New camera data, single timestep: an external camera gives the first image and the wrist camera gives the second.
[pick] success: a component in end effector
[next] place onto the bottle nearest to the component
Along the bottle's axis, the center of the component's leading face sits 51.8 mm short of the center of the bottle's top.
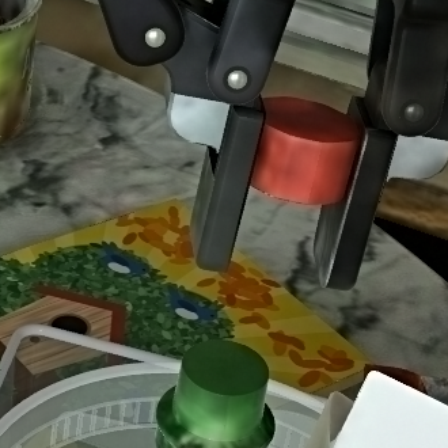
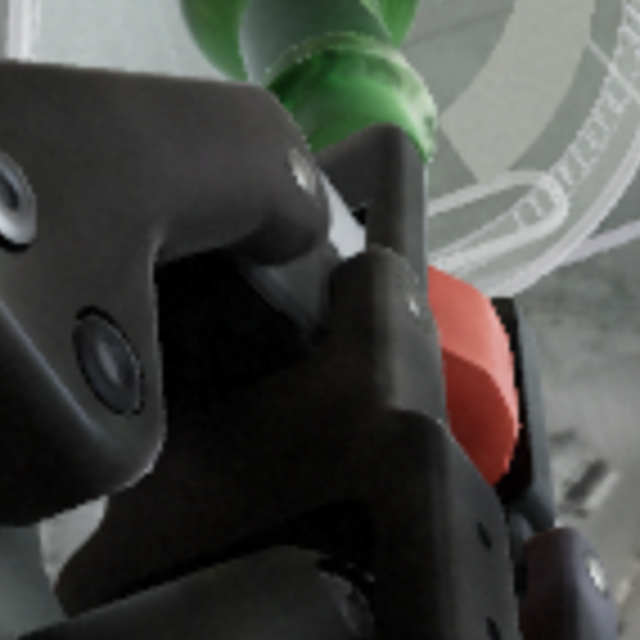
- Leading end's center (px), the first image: (291, 180)
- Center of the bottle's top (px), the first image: (225, 367)
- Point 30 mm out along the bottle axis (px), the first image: (245, 261)
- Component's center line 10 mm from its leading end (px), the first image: (302, 137)
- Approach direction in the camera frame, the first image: [-0.12, 0.79, 0.60]
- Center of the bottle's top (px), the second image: (358, 182)
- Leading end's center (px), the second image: (397, 354)
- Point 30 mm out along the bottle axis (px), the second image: (395, 292)
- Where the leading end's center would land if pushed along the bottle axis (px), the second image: (332, 148)
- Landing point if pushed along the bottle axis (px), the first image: (254, 368)
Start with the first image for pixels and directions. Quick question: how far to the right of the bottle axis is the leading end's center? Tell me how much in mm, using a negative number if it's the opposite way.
7
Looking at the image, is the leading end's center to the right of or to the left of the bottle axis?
Right
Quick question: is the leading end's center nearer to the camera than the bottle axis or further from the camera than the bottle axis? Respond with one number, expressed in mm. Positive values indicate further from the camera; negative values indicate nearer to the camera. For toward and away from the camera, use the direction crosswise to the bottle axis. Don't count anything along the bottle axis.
1
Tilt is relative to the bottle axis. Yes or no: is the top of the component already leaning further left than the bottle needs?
no
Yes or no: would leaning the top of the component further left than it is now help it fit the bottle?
yes
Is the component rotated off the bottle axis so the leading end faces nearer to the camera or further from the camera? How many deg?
9° nearer
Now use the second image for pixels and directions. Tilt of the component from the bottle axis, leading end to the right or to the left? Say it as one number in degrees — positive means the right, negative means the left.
10
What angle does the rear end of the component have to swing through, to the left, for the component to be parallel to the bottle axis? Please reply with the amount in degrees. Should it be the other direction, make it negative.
-10
